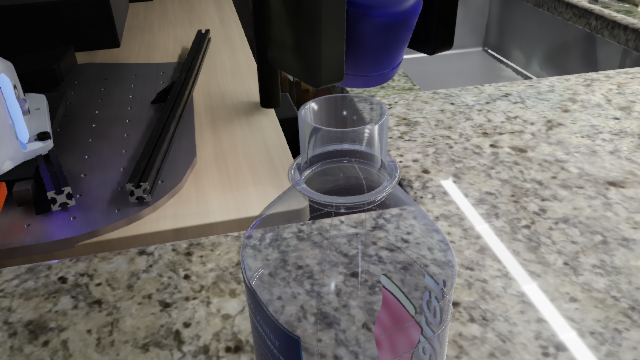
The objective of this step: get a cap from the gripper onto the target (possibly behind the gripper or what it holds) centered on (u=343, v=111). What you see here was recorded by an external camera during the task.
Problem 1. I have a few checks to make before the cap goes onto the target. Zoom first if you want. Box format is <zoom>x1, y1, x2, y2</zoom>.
<zoom>240, 0, 480, 240</zoom>
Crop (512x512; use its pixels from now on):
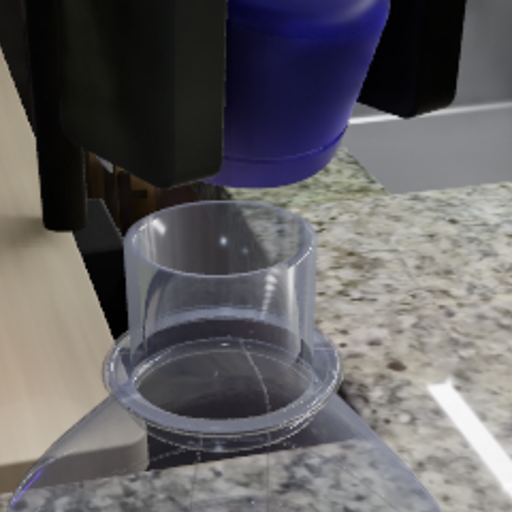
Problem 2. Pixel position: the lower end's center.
(220, 106)
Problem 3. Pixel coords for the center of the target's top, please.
(219, 237)
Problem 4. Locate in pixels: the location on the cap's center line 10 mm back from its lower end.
(240, 36)
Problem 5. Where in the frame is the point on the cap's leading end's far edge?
(228, 37)
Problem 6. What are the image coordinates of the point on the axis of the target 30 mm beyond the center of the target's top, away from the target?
(217, 2)
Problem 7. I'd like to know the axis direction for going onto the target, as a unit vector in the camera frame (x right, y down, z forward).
[0.03, 0.85, 0.52]
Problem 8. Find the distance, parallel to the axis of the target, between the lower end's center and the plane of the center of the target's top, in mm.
17.4 mm
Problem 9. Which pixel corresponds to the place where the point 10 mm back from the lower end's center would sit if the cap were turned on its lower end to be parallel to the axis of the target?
(219, 23)
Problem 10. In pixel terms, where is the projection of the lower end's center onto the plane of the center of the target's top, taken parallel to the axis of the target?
(221, 236)
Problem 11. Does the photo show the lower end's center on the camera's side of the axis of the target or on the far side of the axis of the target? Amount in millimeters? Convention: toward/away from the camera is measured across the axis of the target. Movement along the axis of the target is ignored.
0.3 mm to the far side
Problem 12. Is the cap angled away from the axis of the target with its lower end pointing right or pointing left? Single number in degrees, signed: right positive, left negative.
-14.3
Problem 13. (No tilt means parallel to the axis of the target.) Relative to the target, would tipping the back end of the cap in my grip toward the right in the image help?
No
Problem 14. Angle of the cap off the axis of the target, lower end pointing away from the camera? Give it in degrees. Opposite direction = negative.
17.9
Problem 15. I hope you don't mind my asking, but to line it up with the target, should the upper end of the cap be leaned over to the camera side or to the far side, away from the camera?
Far side
